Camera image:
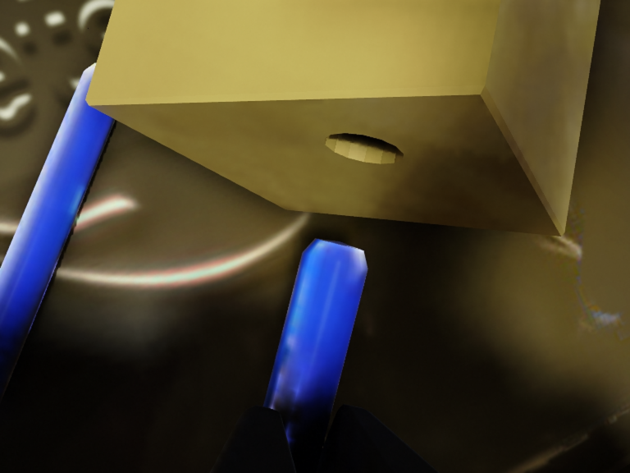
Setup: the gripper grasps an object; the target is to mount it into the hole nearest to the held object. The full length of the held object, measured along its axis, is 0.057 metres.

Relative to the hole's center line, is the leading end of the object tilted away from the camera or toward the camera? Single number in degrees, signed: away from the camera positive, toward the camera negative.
-9
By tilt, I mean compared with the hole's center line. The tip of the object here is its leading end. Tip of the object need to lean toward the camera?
No
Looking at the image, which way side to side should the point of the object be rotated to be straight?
Left
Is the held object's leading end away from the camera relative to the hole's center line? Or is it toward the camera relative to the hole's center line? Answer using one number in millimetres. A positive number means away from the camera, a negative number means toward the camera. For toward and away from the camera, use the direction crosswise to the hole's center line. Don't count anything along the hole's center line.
3
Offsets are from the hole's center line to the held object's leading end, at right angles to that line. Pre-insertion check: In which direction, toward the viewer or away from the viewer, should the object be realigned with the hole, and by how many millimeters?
Toward the viewer, 3 mm
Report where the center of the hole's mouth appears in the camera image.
[363, 149]
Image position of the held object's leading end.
[340, 241]
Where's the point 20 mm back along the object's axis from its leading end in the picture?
[292, 431]
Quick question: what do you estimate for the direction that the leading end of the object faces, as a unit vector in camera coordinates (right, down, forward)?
[0.24, -0.97, 0.00]
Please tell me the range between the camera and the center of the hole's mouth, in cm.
5.8 cm
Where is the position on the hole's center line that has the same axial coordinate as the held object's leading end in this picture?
[344, 237]
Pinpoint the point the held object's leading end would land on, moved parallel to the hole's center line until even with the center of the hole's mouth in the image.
[358, 157]
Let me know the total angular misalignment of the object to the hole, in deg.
9 degrees
